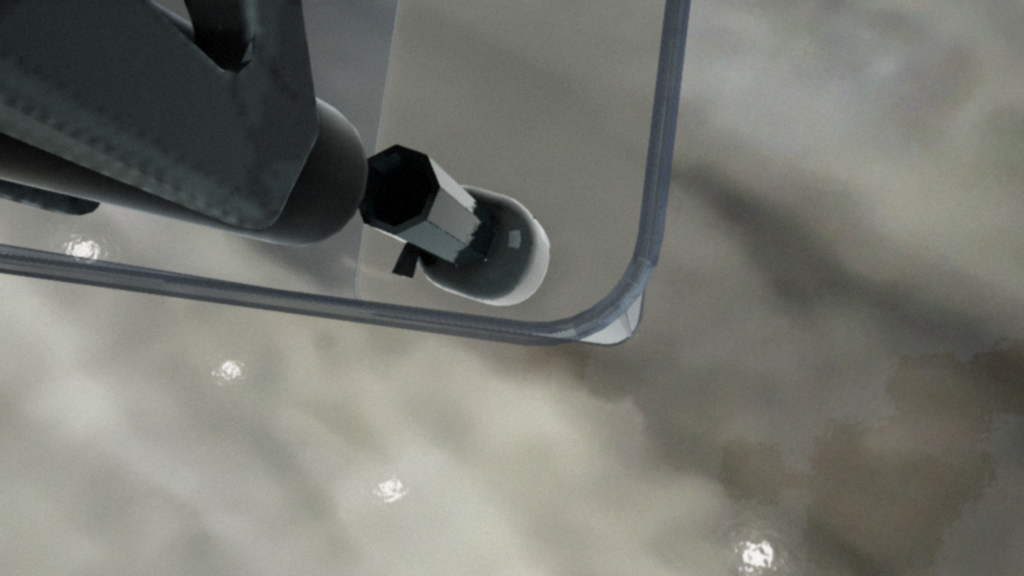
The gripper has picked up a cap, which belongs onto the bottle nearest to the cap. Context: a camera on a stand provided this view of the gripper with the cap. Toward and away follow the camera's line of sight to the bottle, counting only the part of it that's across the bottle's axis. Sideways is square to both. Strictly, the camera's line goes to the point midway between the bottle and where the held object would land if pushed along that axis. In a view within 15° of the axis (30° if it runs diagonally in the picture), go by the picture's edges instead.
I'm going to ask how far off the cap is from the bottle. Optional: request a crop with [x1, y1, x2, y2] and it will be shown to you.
[170, 0, 510, 340]
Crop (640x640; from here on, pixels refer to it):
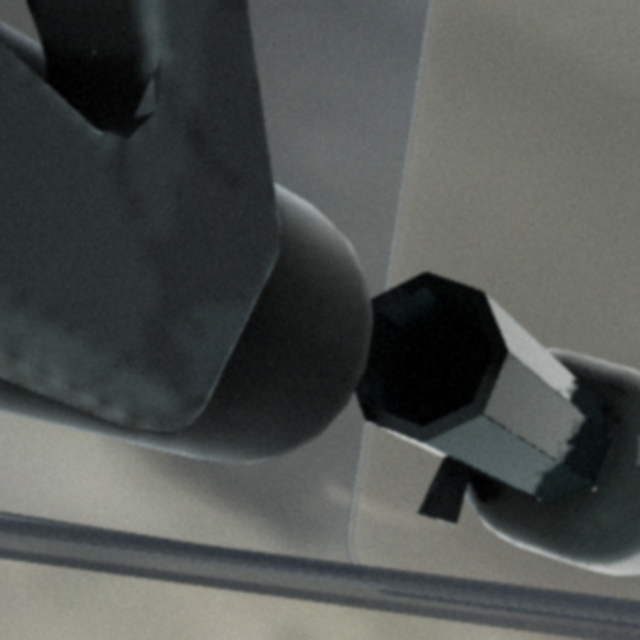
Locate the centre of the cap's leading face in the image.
[249, 329]
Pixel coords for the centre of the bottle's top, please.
[424, 356]
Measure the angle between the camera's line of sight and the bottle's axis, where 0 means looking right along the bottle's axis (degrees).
27 degrees
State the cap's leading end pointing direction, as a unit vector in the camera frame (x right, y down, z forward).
[0.23, 0.05, 0.97]
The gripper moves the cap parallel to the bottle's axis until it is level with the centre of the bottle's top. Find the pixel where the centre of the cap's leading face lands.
[364, 388]
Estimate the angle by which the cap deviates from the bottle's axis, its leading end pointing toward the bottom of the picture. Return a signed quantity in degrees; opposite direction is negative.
-4
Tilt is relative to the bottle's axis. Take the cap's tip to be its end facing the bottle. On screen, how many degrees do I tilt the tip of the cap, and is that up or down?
4°, down
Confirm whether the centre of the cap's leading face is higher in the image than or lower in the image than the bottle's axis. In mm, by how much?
Lower, 5.4 mm
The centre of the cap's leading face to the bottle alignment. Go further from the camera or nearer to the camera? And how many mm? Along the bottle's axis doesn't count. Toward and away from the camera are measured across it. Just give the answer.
Nearer, 3.6 mm
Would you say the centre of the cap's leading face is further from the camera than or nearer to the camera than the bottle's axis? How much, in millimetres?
Further, 3.6 mm
